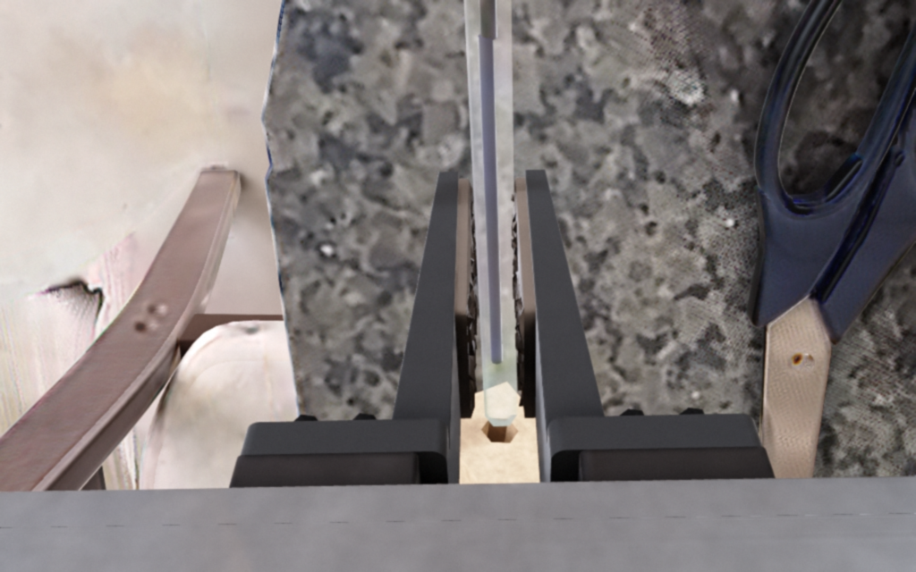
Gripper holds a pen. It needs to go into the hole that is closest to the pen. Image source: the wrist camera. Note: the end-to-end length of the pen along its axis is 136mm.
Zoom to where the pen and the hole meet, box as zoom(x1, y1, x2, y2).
zoom(420, 310, 590, 480)
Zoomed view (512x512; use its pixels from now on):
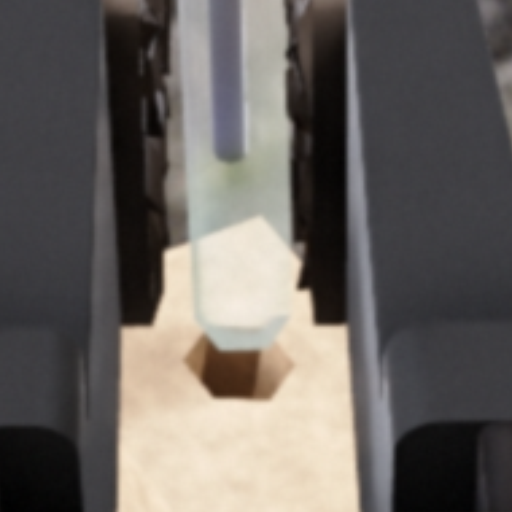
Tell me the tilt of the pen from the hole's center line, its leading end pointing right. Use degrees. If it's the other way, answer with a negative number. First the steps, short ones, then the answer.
Leading end at (242, 318)
30 mm back along its center line: (233, 60)
If it were straight, that would be at (282, 44)
The difference has a component of 45.6 px left
At about 13.27 px/mm, that's 45.6 / 13.27 = 3.4 mm
Its back end leans asin(3.4 / 30) = 7° that way, so its leading end points right
=> 7
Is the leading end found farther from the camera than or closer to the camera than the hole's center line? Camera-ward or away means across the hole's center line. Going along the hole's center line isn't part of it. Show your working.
Leading end at (242, 318), hole at (239, 362)
Gap along the axis ≈ 3.7 mm
Pushed straight in, it lands at (238, 349)
Its miss has a component of 13.2 px farther from the camera
Scale that way ≈ 8.89 px/mm
Offset = 13.2 / 8.89 = 1.5 mm
=> Farther
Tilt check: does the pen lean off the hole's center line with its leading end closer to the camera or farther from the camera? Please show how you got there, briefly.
If it were straight, the pen would be seen about 44° from end-on
It's seen about 40° from end-on
Its back end leans 44 - 40 = 4° closer to the camera, so its leading end points farther from the camera
=> Farther
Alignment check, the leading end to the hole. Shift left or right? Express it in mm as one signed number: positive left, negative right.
-0.3
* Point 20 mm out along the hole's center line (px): (264, 188)
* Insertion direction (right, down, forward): [-0.07, 0.78, 0.63]
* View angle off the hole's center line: 43°
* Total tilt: 8°
